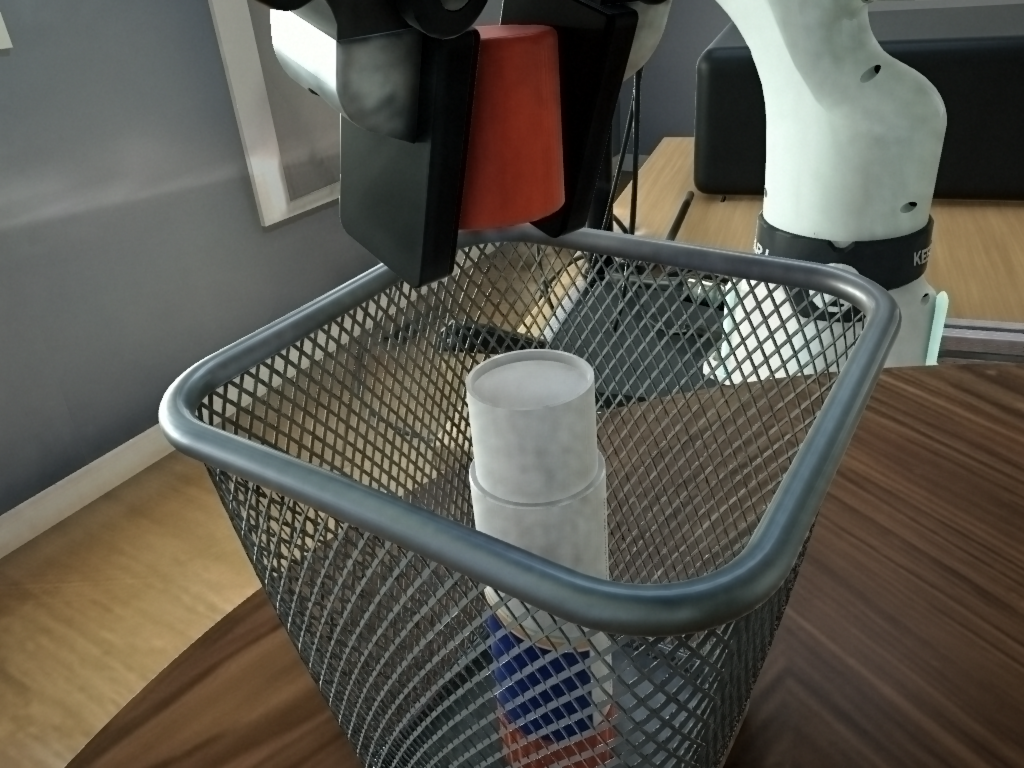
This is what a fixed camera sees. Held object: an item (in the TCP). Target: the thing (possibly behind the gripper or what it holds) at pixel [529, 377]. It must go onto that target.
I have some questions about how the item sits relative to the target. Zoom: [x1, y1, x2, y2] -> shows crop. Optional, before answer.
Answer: [280, 10, 810, 540]
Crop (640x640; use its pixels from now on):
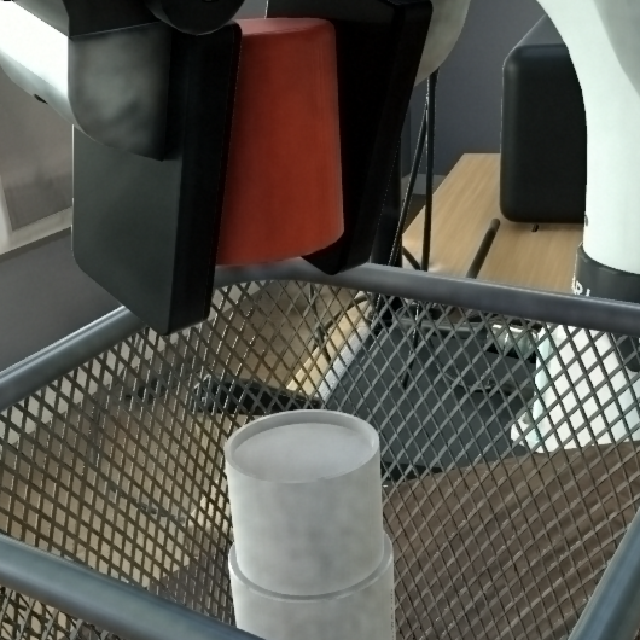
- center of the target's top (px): (301, 443)
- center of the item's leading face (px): (245, 236)
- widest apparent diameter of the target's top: 155 px
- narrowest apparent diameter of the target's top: 73 px
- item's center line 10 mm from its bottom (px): (238, 161)
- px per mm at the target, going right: 6.8
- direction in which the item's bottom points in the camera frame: [0.07, 0.88, 0.47]
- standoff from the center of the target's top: 30.7 mm
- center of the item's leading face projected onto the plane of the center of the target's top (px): (265, 436)
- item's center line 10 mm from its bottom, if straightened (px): (237, 161)
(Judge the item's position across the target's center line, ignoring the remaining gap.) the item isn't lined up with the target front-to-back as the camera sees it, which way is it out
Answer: back, away from the camera
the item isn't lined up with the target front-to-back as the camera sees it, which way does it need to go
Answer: forward, toward the camera
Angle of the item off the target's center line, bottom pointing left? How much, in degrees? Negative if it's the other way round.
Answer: +1
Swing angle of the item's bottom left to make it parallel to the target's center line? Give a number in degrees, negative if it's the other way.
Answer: -1
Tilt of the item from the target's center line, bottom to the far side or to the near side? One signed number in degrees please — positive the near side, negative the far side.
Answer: 0
